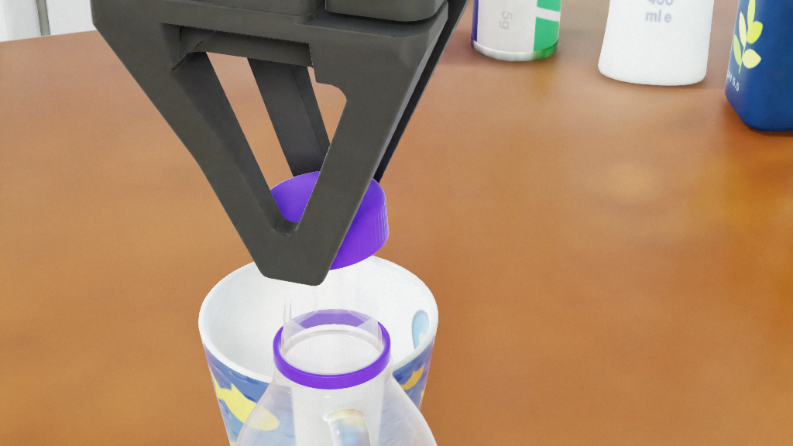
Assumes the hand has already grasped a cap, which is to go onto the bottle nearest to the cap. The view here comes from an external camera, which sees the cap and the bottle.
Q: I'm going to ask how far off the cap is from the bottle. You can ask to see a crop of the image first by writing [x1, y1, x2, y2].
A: [220, 170, 450, 400]
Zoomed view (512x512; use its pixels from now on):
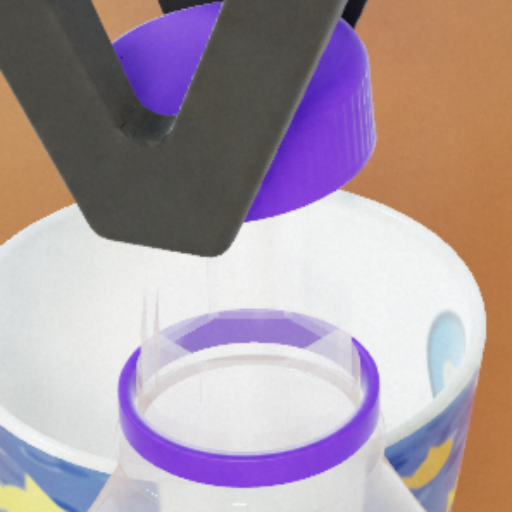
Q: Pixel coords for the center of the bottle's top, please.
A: (247, 307)
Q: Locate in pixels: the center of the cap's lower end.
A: (237, 153)
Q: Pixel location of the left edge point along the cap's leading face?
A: (99, 171)
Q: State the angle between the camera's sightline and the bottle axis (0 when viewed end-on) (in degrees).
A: 55.7 deg
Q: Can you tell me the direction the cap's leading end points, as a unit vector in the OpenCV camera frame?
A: [0.12, 0.87, 0.48]
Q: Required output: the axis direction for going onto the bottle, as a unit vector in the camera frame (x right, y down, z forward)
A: [-0.01, 0.86, 0.51]
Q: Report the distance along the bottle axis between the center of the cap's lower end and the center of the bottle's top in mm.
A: 19.8 mm
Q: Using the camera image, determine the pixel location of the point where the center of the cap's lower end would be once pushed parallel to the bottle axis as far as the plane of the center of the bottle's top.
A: (241, 308)
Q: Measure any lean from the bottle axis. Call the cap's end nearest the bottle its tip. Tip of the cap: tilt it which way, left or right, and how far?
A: 6.9° to the left
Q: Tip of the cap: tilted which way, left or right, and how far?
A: 6.9° to the right
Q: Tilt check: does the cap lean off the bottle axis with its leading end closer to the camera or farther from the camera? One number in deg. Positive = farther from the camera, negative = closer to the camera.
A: -2.0
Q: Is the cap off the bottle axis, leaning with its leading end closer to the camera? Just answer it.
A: yes
